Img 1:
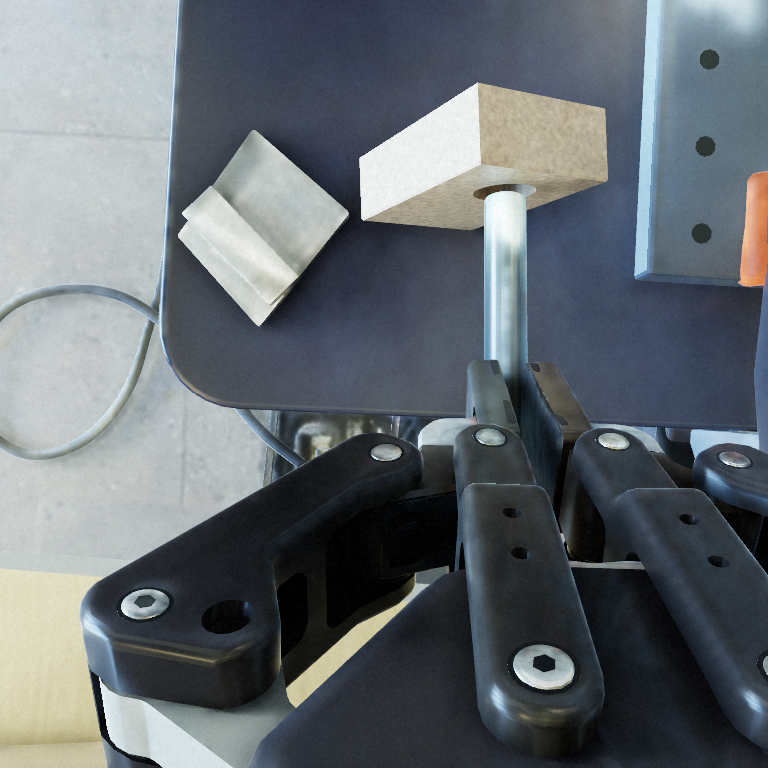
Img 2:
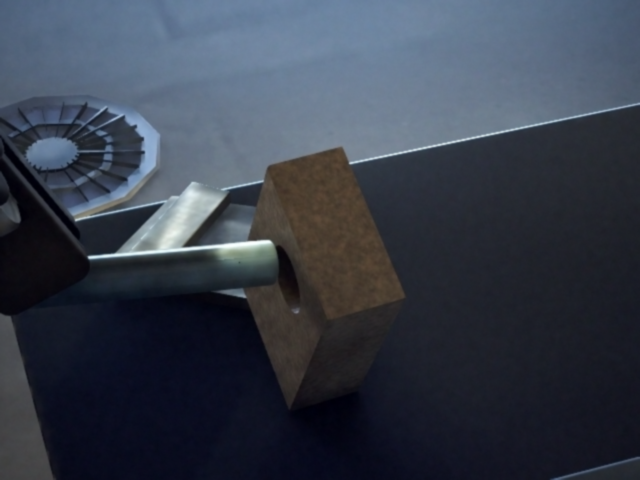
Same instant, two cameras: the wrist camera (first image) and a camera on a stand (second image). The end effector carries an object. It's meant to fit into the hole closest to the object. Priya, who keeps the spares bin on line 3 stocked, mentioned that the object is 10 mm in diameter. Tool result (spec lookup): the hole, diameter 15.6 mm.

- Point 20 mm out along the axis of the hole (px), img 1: (507, 272)
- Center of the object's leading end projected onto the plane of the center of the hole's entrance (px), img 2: (284, 258)
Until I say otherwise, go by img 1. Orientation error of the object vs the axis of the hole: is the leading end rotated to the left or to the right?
Right
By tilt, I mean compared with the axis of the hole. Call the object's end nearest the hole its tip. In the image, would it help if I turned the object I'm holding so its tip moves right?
No
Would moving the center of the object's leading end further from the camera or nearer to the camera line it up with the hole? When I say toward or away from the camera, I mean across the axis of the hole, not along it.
Further
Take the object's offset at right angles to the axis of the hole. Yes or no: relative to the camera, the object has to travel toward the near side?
No
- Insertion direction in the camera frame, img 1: [-0.04, -1.00, 0.02]
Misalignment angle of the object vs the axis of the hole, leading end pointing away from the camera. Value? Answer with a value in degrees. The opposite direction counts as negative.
10
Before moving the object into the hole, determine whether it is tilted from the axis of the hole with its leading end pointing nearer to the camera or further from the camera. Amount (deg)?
Further, 10°
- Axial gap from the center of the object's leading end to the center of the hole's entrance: 3 mm
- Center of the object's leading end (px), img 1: (505, 199)
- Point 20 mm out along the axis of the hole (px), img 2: (201, 303)
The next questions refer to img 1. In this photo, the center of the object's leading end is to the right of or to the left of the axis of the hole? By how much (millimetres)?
0 mm
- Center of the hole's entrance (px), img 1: (504, 192)
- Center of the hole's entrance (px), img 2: (286, 279)
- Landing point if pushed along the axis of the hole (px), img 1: (504, 186)
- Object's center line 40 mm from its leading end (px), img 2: (92, 279)
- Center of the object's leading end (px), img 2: (272, 262)
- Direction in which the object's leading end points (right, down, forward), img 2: [0.94, -0.08, 0.34]
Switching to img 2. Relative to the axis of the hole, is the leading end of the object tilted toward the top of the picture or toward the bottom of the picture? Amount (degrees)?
Down, 10°
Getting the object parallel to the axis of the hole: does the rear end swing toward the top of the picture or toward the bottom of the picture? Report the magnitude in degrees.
Down, 10°
